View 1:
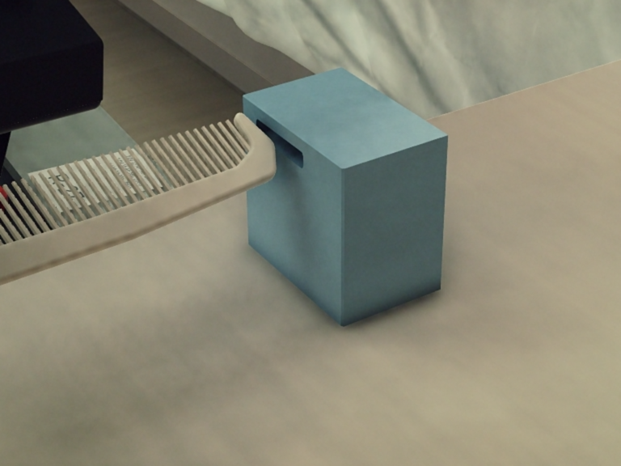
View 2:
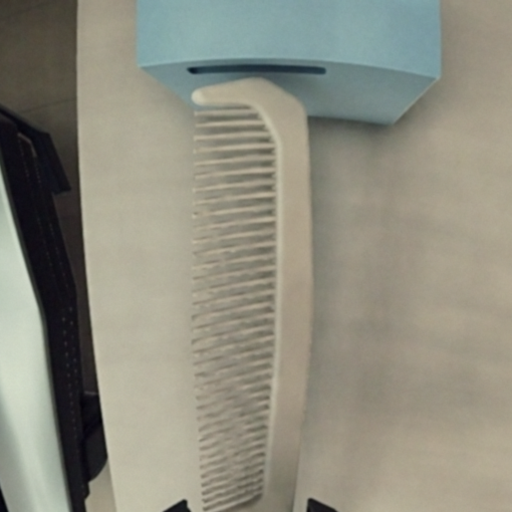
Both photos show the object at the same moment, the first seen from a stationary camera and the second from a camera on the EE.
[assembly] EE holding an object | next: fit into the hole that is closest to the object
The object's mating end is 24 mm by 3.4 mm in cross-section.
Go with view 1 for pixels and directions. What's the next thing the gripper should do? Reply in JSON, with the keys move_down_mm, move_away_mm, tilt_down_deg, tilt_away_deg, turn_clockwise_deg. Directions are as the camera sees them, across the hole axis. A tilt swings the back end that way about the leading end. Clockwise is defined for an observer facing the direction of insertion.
{"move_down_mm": 0.4, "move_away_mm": 0.2, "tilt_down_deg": 0, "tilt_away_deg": 0, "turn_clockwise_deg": -32}
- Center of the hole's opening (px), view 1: x=279, y=143
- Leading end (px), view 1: x=272, y=143
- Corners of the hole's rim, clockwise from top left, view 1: x=255, y=117, x=303, y=153, x=303, y=169, x=256, y=133
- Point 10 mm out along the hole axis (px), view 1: x=249, y=152
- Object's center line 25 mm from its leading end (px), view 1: x=194, y=167
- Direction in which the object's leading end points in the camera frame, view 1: [0.84, -0.29, 0.45]
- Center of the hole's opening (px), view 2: x=256, y=68
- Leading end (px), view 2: x=255, y=77
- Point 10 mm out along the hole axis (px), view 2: x=255, y=113
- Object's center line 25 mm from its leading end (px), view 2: x=254, y=194
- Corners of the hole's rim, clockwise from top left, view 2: x=184, y=67, x=326, y=67, x=325, y=75, x=191, y=74
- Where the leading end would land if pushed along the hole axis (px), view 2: x=255, y=67
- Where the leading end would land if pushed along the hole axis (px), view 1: x=279, y=141
